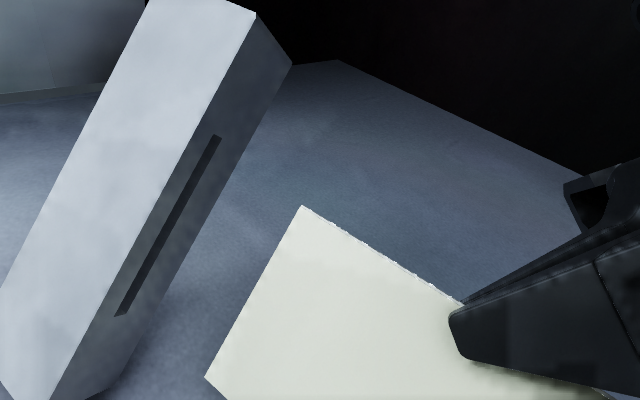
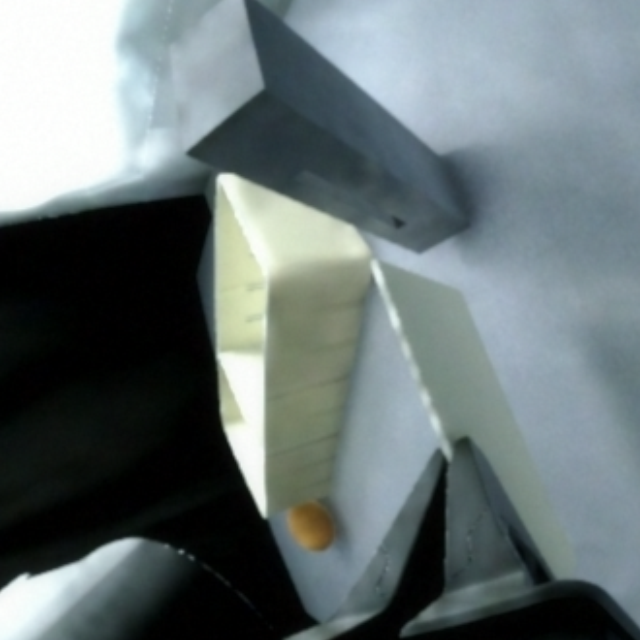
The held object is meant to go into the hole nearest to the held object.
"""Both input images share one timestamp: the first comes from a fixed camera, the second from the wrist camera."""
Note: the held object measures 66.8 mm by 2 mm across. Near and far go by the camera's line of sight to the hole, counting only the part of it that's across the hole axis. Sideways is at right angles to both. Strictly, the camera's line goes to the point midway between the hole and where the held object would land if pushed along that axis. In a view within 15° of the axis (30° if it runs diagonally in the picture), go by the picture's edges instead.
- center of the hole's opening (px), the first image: (168, 227)
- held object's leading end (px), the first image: (252, 291)
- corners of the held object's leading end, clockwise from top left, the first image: (300, 205), (303, 205), (207, 373), (203, 375)
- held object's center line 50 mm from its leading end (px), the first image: (384, 393)
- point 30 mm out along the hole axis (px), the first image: (233, 278)
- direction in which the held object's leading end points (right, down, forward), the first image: [-0.81, -0.49, 0.32]
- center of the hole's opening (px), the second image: (358, 204)
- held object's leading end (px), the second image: (422, 277)
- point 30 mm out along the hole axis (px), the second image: (386, 280)
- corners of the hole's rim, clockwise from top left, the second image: (292, 178), (305, 169), (407, 223), (397, 229)
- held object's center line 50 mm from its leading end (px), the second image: (480, 420)
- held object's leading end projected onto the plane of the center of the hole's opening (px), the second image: (388, 192)
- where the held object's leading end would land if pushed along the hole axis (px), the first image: (183, 238)
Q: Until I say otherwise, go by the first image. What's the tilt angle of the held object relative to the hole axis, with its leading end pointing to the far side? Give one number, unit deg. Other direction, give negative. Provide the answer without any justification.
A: 1
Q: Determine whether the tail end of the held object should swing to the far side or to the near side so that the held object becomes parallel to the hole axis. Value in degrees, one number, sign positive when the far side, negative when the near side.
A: 1
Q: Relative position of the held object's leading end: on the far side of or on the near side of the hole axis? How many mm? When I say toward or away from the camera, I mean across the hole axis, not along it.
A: far side, 11.2 mm
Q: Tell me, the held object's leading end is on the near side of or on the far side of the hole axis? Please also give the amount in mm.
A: far side, 11.2 mm
